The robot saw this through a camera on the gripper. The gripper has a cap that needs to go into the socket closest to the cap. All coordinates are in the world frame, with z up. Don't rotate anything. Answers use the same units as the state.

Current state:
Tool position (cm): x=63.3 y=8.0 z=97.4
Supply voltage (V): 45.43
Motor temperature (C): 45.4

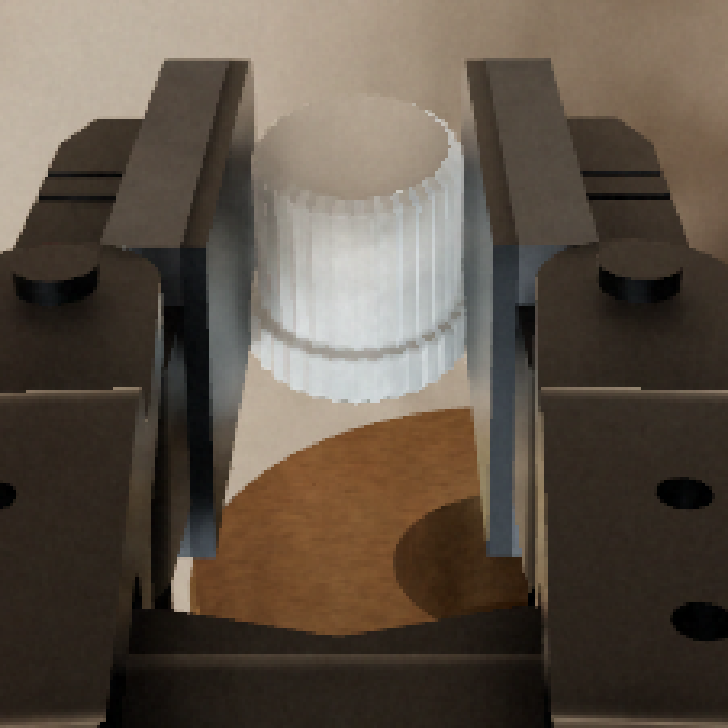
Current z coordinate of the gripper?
97.4
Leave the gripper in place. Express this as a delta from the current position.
x=0.0 y=0.0 z=0.0
